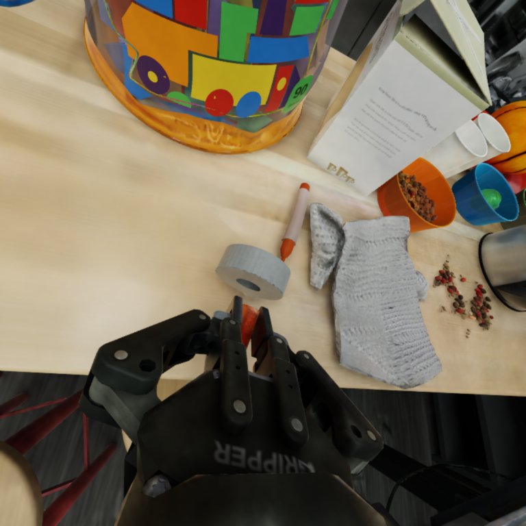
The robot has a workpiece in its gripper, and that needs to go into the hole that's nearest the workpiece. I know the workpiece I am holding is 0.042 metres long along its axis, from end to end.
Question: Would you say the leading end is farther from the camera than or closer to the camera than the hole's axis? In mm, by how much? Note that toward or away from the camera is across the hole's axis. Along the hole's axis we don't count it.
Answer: Unclear from this view: probably between 14.0 mm closer and 1.0 mm closer. A closer look or another angle would help.
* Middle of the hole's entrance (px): (248, 285)
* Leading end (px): (249, 308)
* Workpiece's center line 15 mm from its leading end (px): (242, 326)
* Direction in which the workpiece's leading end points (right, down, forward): [0.33, -0.86, 0.39]
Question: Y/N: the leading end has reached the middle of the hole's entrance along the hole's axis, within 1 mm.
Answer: No
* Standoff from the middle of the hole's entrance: 20.8 mm
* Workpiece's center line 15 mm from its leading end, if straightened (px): (242, 325)
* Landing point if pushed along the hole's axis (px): (258, 285)
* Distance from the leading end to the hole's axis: 13.3 mm
